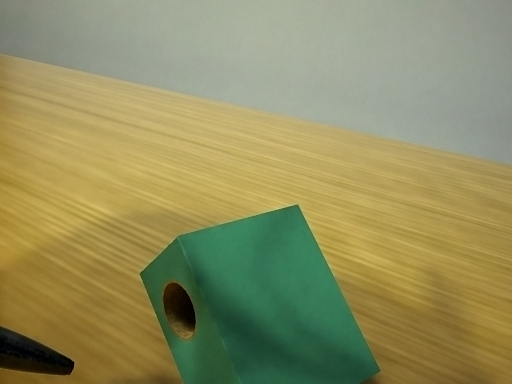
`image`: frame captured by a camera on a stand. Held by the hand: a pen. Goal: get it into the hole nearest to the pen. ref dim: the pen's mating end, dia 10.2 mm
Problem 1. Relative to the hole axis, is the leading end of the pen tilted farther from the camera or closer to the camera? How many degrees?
2 deg closer
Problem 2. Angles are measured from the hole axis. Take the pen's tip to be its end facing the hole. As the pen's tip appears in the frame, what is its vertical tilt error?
Tip tilted down
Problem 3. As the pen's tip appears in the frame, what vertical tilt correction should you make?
Tip tilted up
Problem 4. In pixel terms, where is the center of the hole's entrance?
(178,310)
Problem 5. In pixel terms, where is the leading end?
(73,369)
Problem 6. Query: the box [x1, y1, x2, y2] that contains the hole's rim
[163, 282, 195, 338]
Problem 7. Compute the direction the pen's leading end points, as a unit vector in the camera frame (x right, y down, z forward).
[0.82, 0.40, 0.40]
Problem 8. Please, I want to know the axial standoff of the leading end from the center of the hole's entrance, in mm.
33.0
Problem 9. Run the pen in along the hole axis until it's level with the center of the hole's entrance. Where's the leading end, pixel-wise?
(185,326)
